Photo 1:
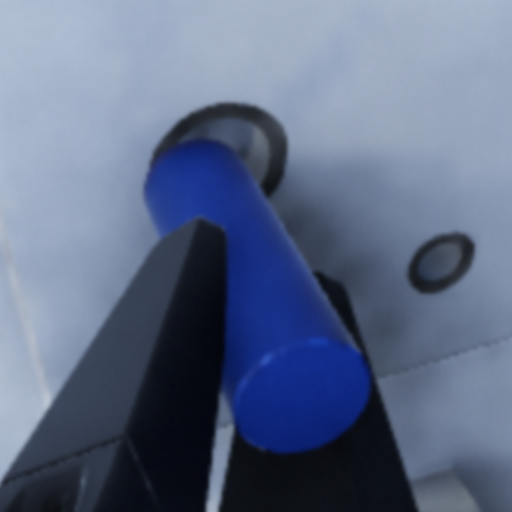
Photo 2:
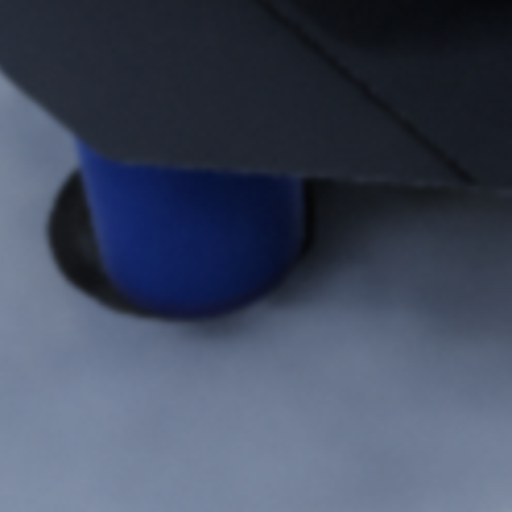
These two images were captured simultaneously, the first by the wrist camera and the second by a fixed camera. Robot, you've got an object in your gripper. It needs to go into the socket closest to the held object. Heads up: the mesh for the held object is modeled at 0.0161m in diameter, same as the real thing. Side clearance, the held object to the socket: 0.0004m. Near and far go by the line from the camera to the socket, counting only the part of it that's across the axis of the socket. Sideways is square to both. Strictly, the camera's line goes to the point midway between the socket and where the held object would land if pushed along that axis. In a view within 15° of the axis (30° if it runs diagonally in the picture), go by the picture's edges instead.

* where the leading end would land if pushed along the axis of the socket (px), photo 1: [192, 180]
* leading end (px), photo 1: [195, 185]
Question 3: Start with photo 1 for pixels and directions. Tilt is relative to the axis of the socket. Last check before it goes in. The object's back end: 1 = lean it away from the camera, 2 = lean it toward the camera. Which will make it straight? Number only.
1
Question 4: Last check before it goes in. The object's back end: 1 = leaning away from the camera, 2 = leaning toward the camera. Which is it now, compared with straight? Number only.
2
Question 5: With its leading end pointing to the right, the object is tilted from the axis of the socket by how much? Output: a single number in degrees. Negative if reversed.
1
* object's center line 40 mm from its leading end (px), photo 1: [277, 348]
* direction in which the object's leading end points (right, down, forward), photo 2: [0.23, 0.52, 0.83]
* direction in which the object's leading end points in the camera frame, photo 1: [-0.22, -0.49, 0.85]
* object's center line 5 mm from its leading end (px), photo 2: [195, 199]
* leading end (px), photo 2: [201, 242]
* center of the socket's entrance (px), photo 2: [180, 219]
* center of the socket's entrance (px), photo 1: [218, 168]
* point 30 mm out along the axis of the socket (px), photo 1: [292, 290]
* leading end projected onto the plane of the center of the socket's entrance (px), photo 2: [201, 253]
